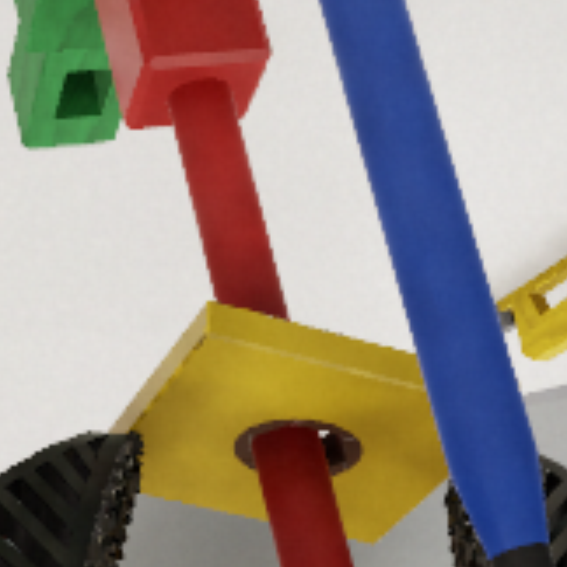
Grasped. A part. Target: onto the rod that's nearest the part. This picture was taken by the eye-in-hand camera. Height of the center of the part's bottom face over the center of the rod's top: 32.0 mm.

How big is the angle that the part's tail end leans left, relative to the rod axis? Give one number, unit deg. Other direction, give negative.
14
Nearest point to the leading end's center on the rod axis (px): (280, 418)

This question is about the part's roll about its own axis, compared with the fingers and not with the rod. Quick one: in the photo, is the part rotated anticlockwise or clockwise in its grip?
It's rotated clockwise in its grip.

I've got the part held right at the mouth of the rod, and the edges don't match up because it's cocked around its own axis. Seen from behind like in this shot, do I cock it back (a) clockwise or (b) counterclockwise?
b

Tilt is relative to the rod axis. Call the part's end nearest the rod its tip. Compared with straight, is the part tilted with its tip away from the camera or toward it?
It's tilted with its tip away from the camera.

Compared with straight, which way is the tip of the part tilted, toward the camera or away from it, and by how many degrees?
Away from the camera, 11°
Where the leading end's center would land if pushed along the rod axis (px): (217, 94)
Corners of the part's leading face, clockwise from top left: (207, 297), (521, 378), (375, 513), (91, 449)

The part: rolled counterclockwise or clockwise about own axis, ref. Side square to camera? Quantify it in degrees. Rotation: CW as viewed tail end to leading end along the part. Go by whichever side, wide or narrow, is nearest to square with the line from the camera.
Clockwise, 23°
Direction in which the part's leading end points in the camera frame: [0.02, -0.88, 0.48]
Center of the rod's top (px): (199, 95)
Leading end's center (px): (299, 415)
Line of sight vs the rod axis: 61°
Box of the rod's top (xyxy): [123, 54, 278, 135]
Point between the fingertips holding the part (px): (296, 430)
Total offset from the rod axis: 2 mm
